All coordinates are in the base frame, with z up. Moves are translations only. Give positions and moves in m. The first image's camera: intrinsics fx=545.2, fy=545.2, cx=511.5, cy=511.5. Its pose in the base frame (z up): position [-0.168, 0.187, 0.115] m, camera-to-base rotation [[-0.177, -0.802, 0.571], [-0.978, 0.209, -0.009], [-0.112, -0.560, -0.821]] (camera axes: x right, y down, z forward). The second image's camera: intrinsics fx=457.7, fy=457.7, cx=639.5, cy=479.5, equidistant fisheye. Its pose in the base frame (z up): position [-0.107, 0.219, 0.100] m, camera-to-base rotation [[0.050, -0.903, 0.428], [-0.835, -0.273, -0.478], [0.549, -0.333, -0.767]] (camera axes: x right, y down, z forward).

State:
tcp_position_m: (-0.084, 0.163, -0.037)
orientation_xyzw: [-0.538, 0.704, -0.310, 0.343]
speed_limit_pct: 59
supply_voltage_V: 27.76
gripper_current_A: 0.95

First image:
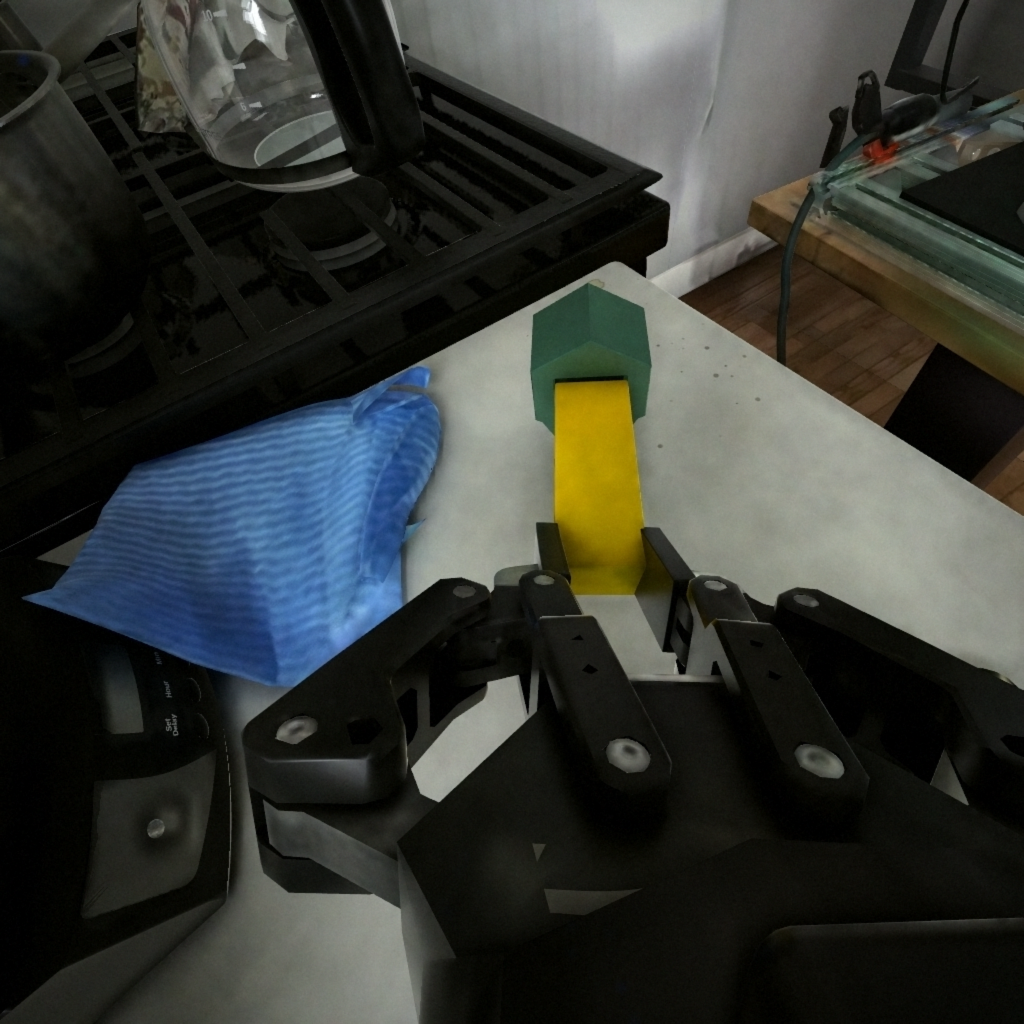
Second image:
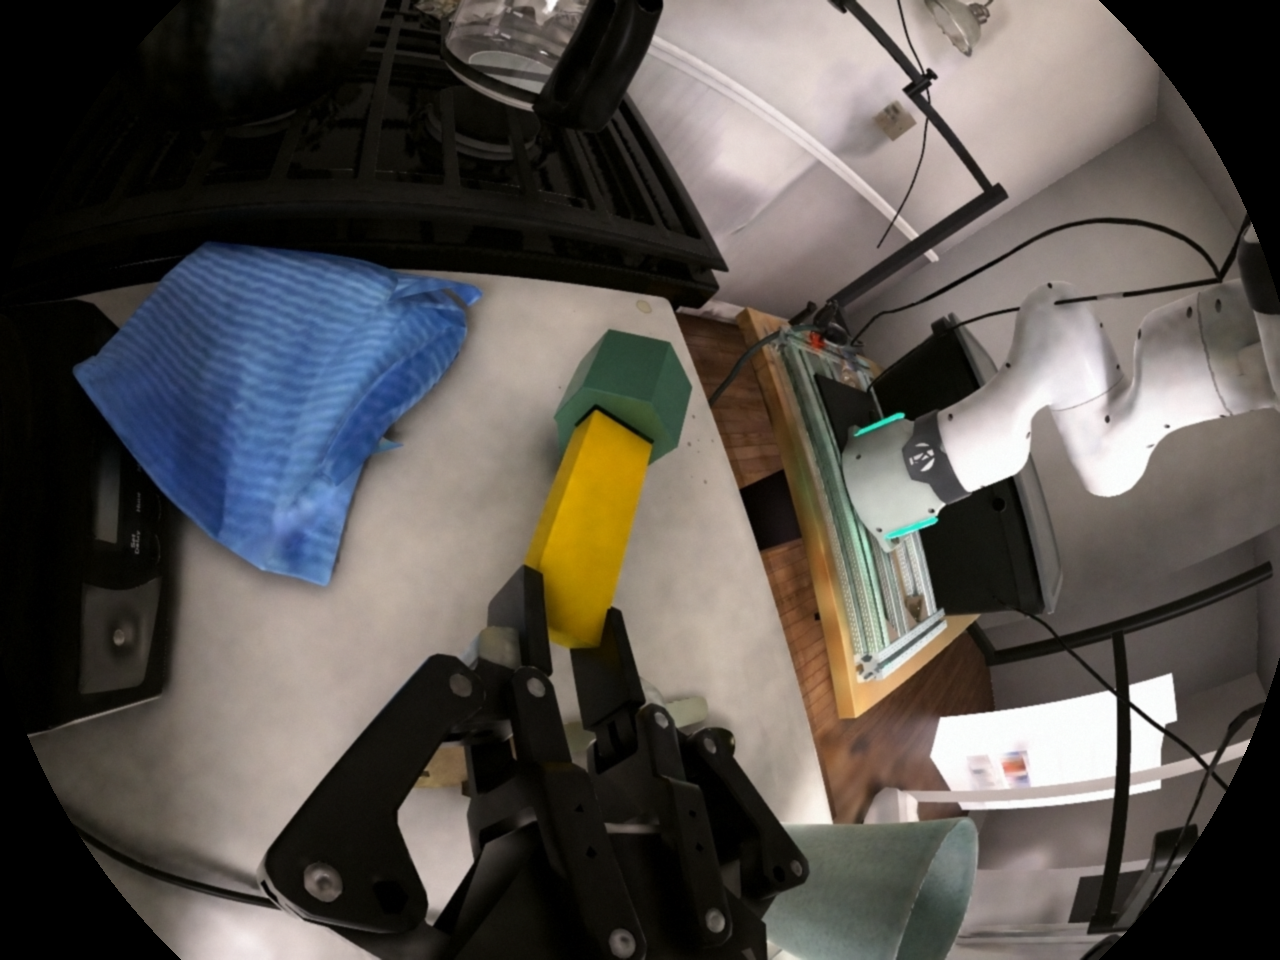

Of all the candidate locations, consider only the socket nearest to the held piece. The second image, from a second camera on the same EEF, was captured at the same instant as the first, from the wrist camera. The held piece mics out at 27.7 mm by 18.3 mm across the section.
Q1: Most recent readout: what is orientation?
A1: [-0.538, 0.704, -0.310, 0.343]
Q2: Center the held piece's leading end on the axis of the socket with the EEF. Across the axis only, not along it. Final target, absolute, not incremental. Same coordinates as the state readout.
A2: (-0.084, 0.163, -0.037)
